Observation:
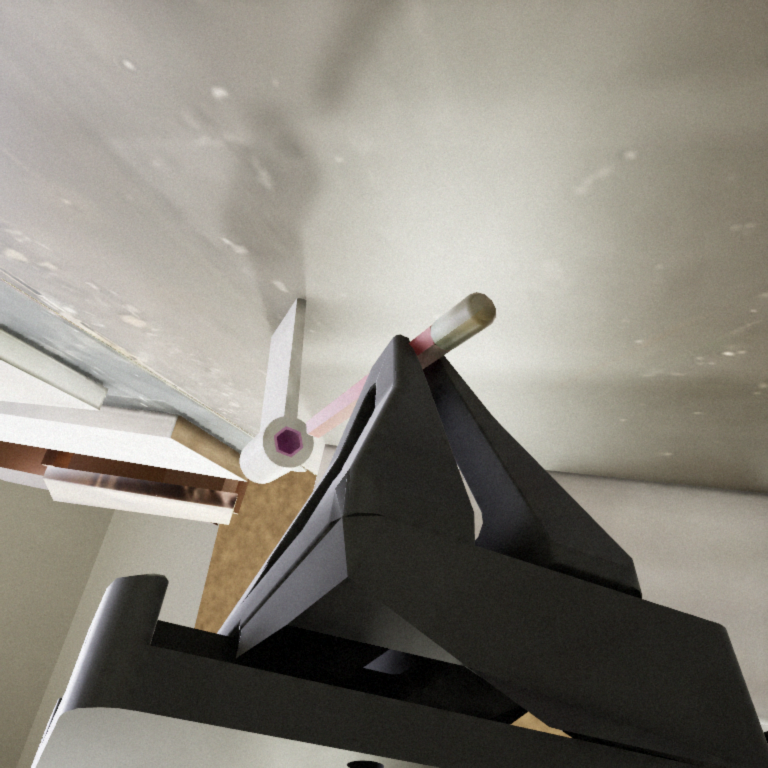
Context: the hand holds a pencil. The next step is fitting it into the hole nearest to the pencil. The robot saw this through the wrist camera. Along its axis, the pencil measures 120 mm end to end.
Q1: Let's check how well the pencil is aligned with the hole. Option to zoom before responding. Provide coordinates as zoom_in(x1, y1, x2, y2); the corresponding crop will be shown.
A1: zoom_in(250, 380, 350, 480)
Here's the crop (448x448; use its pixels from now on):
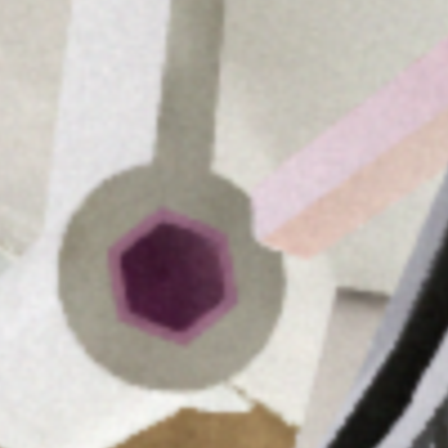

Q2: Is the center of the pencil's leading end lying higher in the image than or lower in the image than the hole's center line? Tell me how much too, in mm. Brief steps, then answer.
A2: Leading end at (259, 237), hole at (172, 276)
Gap along the axis ≈ 20.7 mm
Pushed straight in, it lands at (197, 280)
Its miss has a component of 2.0 px down in the image
Scale that way ≈ 10.97 px/mm
Offset = 2.0 / 10.97 = 0.2 mm
Final answer: 0.2 mm lower

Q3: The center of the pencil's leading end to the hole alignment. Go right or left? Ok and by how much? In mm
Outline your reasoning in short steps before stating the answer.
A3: Leading end at (259, 237), hole at (172, 276)
Gap along the axis ≈ 20.7 mm
Pushed straight in, it lands at (197, 280)
Its miss has a component of 25.2 px right
Scale that way ≈ 10.92 px/mm
Offset = 25.2 / 10.92 = 2.3 mm
Final answer: 2.3 mm left

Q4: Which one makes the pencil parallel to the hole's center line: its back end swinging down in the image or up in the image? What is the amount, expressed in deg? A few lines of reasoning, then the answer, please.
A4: Leading end at (259, 237)
30 mm back along its center line: (382, 149)
If it were straight, that would be at (367, 160)
The difference has a component of 13.0 px up in the image
At about 13.16 px/mm, that's 13.0 / 13.16 = 1.0 mm
Its back end leans asin(1.0 / 30) = 2° that way, so its leading end points down in the image
Final answer: 2 degrees down

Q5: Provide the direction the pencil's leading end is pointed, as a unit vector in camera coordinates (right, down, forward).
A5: [-0.41, 0.29, 0.87]
